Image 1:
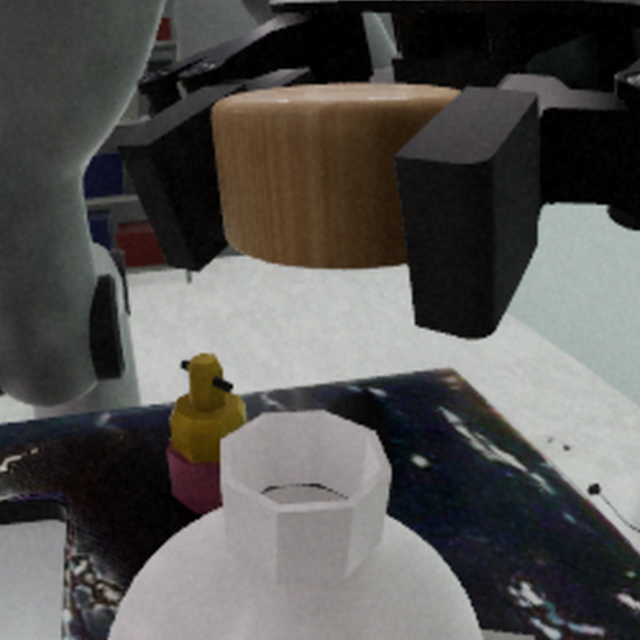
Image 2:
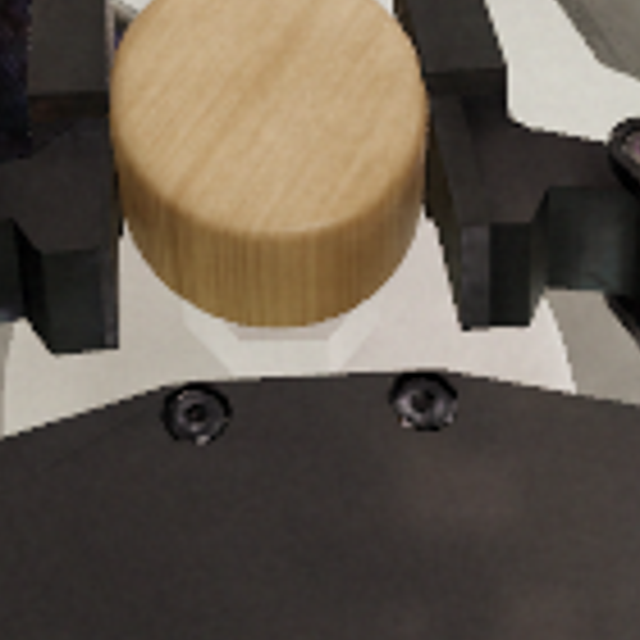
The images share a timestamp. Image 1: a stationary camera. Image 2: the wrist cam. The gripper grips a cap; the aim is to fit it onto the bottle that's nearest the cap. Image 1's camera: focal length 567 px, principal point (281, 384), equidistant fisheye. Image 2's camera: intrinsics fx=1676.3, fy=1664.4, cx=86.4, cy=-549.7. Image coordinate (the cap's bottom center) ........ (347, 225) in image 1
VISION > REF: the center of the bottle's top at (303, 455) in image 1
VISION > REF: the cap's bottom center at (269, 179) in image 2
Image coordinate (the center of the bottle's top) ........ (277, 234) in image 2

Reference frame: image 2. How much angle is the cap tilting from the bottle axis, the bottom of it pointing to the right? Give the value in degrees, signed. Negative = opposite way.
-1

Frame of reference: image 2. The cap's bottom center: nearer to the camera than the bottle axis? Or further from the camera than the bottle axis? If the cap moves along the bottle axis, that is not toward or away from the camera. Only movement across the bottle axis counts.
nearer

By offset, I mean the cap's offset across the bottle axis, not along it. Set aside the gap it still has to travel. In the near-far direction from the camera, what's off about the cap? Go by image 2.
It's too near the camera.

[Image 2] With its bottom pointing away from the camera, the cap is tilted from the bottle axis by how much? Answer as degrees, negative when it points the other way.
-6

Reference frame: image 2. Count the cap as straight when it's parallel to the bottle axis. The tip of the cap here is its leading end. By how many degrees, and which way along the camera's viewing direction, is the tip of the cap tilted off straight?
6° toward the camera

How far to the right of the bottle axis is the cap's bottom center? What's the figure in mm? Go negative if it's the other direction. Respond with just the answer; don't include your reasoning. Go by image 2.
-0.6
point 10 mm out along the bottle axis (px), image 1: (304, 392)
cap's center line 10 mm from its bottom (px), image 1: (344, 145)
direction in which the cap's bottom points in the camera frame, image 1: [0.07, 0.83, 0.55]
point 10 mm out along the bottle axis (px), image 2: (275, 197)
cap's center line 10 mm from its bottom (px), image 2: (267, 122)
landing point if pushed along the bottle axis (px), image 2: (275, 298)
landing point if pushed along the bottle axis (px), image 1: (336, 435)

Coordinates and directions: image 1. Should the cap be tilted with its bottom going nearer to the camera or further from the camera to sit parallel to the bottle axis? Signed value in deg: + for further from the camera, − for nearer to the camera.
-5
